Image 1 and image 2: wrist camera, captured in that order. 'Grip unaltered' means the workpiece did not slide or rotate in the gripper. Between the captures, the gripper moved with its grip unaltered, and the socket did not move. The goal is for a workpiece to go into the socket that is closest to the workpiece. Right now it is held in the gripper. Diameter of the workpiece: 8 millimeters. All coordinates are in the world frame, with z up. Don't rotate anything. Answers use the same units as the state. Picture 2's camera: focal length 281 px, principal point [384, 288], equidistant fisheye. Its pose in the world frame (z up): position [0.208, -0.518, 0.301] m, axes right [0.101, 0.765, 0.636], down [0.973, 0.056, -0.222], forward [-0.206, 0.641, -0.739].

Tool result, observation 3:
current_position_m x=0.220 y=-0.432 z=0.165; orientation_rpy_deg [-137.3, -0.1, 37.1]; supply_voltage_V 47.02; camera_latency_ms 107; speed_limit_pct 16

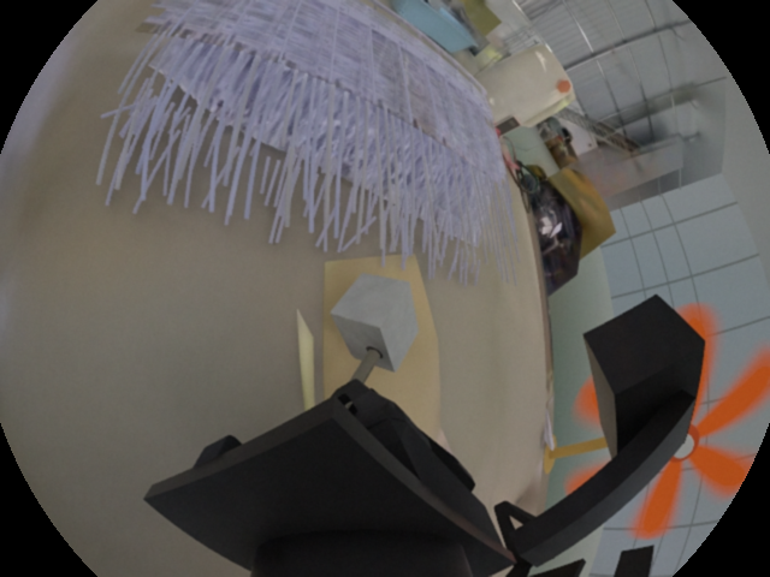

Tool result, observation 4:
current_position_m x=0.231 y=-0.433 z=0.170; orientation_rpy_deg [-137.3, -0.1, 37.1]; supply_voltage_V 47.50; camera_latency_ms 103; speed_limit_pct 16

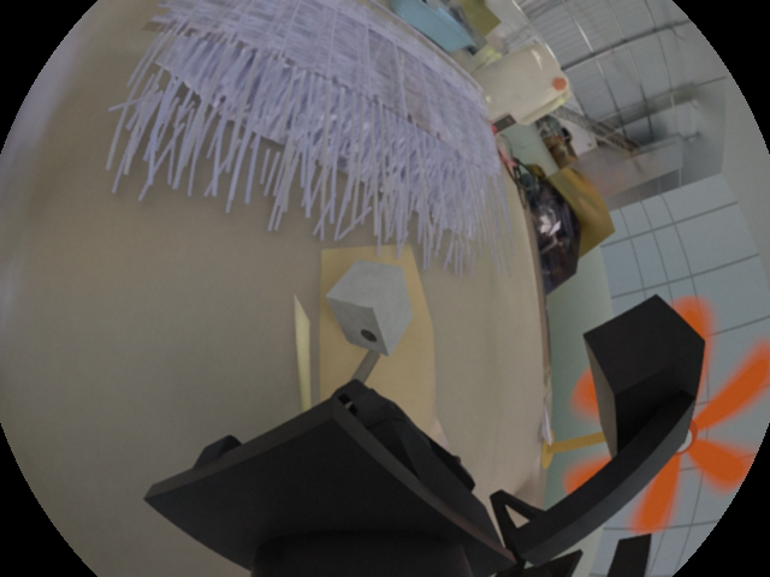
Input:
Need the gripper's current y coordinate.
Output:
-0.433
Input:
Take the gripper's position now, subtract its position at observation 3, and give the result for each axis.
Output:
x=0.011 y=-0.001 z=0.005
